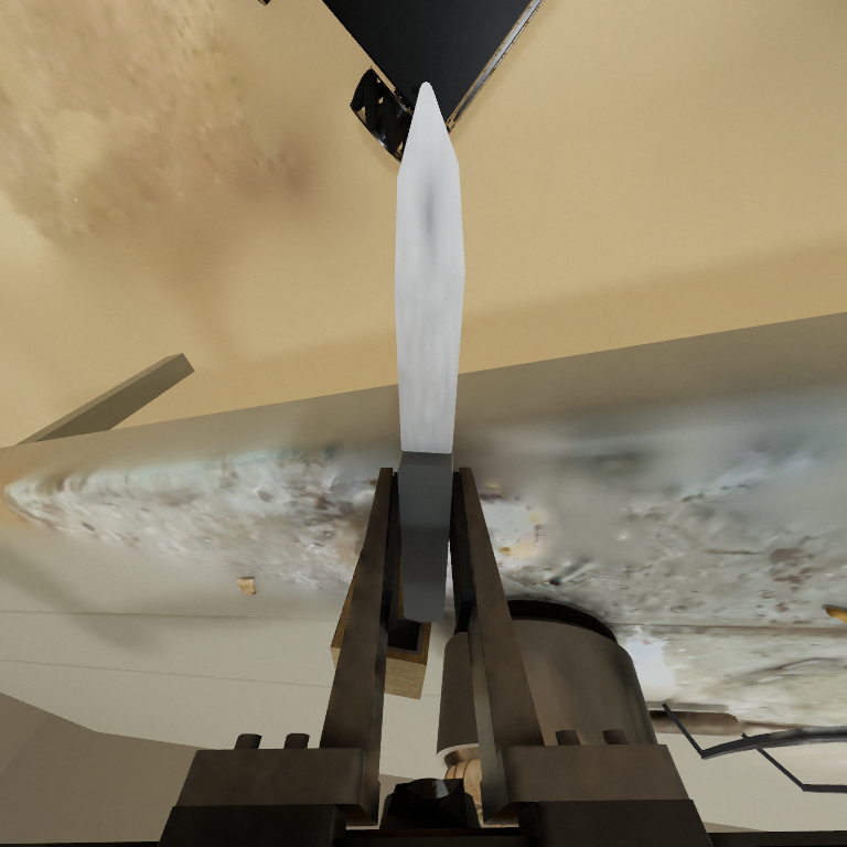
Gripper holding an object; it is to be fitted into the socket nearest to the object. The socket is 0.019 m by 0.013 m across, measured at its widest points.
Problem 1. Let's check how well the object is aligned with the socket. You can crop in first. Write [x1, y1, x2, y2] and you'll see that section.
[370, 520, 530, 680]
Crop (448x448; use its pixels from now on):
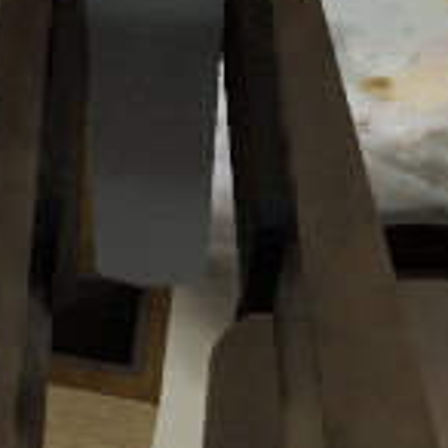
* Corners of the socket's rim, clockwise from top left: [41, 270], [142, 288], [131, 367], [24, 347]
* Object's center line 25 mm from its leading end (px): [154, 170]
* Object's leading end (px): [153, 249]
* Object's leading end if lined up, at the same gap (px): [88, 256]
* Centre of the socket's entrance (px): [84, 317]
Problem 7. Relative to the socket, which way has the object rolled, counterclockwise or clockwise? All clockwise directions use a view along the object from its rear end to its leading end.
Counterclockwise
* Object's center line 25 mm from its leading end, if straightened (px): [164, 170]
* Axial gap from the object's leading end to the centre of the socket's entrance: 23.0 mm
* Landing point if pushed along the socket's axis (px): [144, 309]
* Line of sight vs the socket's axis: 22°
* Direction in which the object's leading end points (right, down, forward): [0.00, 0.80, 0.60]
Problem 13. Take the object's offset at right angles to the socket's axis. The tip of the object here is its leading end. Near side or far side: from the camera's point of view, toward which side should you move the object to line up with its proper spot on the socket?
Near side
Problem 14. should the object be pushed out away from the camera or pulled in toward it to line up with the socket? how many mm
pulled in toward the camera, 2.5 mm
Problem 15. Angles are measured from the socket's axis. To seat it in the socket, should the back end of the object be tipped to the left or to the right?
right
